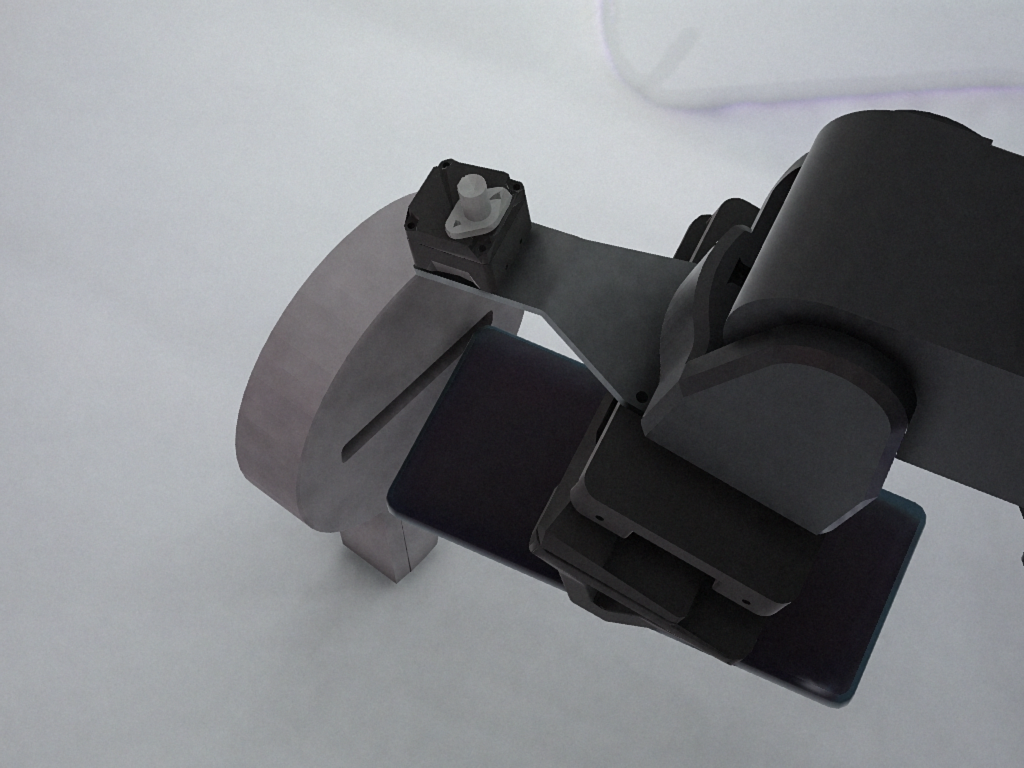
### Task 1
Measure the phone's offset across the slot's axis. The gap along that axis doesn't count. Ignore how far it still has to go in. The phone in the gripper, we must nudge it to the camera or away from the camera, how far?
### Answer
Away from the camera, 3 mm.
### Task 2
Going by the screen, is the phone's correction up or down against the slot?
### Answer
The correction is up on the screen.
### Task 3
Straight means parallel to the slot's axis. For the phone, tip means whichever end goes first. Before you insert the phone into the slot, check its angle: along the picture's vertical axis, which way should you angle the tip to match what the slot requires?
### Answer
Up
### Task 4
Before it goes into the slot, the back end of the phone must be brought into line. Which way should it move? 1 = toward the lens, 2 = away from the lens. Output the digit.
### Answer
1
